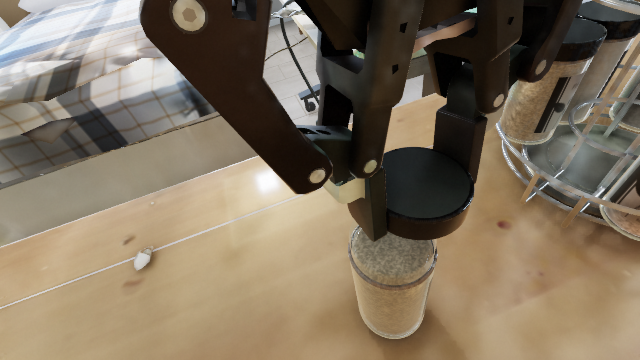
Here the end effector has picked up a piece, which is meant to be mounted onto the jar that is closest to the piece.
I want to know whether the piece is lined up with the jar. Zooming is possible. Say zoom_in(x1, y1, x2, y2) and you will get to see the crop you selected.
zoom_in(330, 130, 530, 330)
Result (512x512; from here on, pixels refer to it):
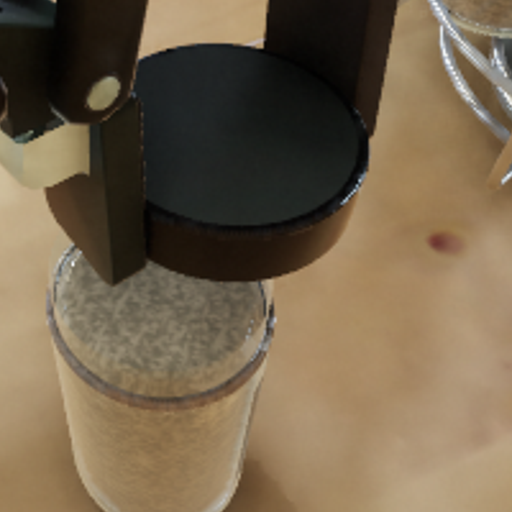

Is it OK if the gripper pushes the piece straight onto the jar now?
Not yet. Tilt the piece's rear end 2° to the left, pivoting on its leading end. Shift the piece 9.2 mm to the left and 11.5 mm toward the viewer. Then slide it straight on.

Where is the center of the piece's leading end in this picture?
(215, 175)

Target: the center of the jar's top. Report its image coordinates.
(156, 268)

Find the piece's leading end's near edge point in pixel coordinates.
(212, 282)

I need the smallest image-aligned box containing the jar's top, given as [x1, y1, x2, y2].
[48, 182, 272, 372]

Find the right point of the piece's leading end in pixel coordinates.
(352, 188)

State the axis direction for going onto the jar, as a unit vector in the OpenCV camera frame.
[0.17, 0.68, 0.72]

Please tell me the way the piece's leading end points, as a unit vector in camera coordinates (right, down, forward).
[0.12, 0.70, 0.71]

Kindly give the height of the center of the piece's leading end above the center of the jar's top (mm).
14.0

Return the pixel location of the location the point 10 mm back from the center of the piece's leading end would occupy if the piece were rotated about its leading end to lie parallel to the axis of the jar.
(219, 137)

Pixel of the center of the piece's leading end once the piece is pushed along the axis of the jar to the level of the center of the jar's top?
(210, 221)
